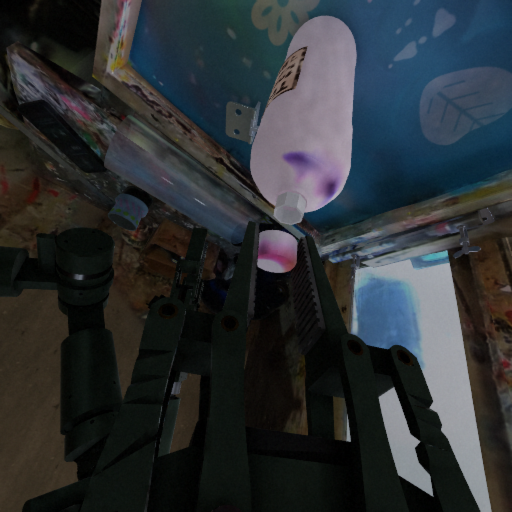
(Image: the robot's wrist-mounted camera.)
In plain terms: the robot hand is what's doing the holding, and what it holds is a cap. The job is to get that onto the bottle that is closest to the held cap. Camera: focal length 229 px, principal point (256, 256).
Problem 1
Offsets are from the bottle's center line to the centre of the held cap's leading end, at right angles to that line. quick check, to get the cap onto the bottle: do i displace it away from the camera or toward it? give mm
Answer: away from the camera, 5.3 mm

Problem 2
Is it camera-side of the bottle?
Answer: Yes.
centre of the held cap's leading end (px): (276, 242)
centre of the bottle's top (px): (288, 215)
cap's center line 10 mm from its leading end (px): (274, 255)
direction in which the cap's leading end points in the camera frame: [0.14, -0.86, 0.49]
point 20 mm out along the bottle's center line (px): (282, 237)
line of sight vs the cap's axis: 57 degrees
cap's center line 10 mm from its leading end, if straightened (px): (273, 255)
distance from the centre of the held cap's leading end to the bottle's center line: 6.4 mm
